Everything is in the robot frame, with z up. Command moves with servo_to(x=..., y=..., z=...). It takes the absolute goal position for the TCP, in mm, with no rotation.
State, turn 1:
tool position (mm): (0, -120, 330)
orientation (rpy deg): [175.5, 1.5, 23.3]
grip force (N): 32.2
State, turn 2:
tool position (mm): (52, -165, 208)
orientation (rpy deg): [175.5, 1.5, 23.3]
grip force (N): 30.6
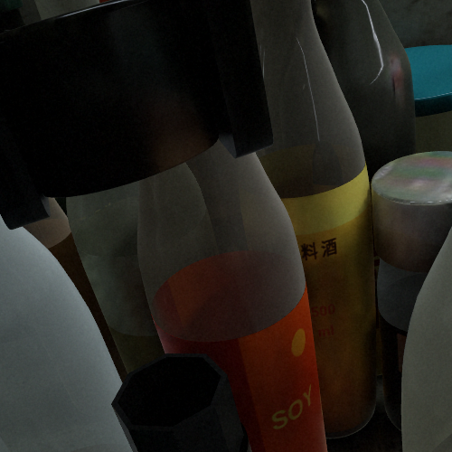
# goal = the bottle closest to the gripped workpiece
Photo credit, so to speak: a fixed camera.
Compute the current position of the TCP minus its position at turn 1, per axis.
(52, -45, -122)
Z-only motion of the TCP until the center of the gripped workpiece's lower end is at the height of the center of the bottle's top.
servo_to(x=52, y=-165, z=152)
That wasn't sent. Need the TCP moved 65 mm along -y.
servo_to(x=52, y=-230, z=208)
